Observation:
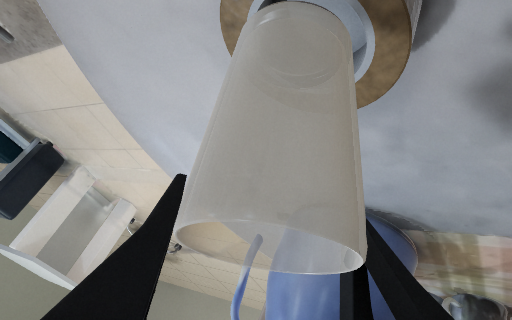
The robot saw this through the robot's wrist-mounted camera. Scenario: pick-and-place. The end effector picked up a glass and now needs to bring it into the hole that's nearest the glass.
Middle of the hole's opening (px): (307, 42)
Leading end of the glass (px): (294, 45)
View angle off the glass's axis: 45°
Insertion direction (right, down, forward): [0.37, -0.75, 0.54]
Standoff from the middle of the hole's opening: 9.2 mm
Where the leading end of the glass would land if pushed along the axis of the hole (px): (300, 34)
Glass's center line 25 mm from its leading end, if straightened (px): (277, 77)
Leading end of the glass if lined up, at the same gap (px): (301, 53)
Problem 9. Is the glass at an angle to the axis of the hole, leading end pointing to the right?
No
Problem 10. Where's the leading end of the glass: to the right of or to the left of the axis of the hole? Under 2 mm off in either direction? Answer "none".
Left
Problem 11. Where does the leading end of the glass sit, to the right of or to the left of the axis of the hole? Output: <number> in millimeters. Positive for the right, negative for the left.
-4.8
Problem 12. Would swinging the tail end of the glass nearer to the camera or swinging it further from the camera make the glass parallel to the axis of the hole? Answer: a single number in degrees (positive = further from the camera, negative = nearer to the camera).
-4
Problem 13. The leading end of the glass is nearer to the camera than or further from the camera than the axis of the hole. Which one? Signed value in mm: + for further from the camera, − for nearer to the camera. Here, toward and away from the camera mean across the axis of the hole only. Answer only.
-2.5
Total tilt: 16°
